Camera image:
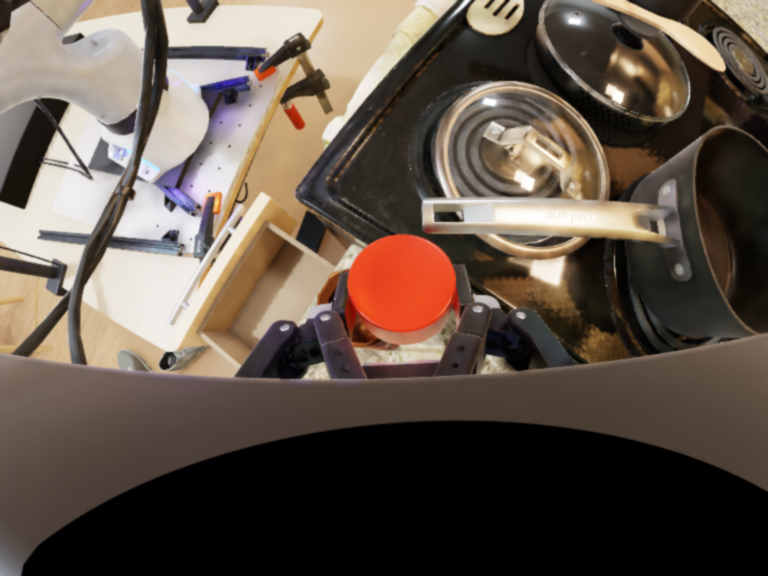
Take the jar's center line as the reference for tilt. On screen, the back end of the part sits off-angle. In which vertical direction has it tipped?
Up
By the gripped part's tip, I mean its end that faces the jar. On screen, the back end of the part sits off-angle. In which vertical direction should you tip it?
Down
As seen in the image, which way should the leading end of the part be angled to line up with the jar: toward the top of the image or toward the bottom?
top
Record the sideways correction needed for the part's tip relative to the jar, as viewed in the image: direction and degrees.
Left, 2°
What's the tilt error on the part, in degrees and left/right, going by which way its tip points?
2° right
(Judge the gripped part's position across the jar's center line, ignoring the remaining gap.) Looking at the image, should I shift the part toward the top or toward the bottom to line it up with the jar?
Shift it toward the bottom of the image.
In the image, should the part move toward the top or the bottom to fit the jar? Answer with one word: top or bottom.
bottom
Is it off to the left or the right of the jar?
right
